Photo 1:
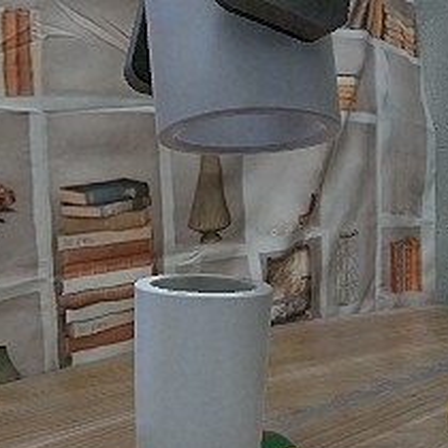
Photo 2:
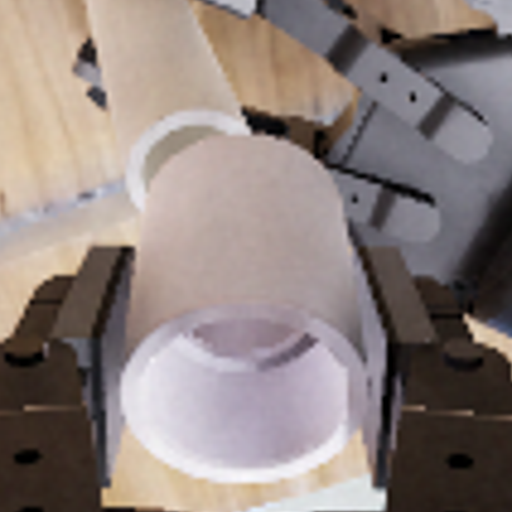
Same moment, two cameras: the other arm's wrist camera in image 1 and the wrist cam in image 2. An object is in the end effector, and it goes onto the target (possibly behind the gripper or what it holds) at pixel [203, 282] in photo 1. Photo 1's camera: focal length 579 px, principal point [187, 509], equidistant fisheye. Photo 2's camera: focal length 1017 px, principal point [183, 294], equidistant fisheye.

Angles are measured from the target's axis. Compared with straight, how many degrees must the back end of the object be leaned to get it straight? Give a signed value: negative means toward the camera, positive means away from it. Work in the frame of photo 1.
-9.8°
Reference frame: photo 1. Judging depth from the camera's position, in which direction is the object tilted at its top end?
Away from the camera's position
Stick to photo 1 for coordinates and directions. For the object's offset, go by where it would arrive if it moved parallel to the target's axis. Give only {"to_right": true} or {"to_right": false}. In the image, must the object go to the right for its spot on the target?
{"to_right": false}
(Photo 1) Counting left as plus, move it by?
7.9 mm
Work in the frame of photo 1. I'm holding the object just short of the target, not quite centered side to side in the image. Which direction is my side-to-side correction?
Leftward.
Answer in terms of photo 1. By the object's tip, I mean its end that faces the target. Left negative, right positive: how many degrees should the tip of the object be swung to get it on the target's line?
-6.0°
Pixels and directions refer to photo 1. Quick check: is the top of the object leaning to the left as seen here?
Yes.
